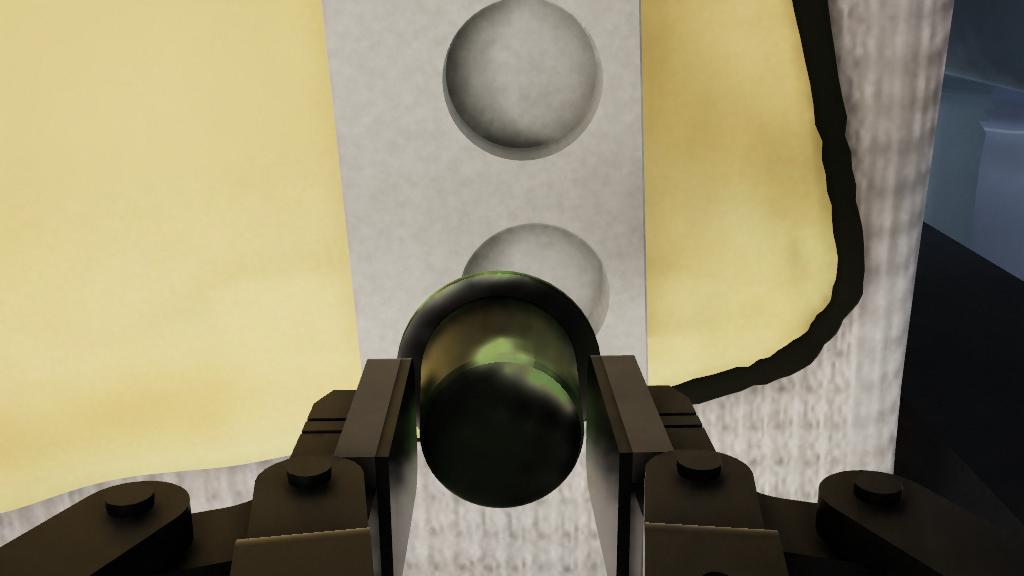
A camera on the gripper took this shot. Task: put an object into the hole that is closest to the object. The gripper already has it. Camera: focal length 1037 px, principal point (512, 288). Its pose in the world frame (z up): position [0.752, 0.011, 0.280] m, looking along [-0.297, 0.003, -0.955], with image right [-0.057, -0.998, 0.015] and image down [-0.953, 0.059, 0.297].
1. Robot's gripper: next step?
Shift the object 7.9 mm right and 12.2 mm away from the camera. Then push it straight in.
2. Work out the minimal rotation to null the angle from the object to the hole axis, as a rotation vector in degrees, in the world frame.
[-1, -1, 0]
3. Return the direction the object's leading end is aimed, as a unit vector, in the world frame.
[-0.02, 0.01, -1.00]
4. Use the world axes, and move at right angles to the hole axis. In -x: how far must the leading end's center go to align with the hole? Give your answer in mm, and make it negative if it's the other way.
12.1
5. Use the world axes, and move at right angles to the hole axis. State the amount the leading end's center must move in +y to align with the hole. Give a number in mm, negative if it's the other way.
-8.0
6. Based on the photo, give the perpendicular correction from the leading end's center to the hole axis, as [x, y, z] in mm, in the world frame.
[-12.1, -8.0, 0.0]
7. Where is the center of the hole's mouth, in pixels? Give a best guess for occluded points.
(534, 296)
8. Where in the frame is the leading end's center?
(498, 367)
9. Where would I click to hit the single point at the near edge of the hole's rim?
(529, 223)
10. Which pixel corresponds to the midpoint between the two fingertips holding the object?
(502, 433)
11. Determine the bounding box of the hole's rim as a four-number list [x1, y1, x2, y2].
[458, 223, 609, 367]
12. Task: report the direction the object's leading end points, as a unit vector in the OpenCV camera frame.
[-0.03, -0.27, 0.96]
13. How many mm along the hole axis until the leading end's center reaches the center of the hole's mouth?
75.6 mm
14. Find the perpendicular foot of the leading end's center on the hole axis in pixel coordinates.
(549, 430)
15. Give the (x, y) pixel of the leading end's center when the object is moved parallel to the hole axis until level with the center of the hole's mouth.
(498, 250)
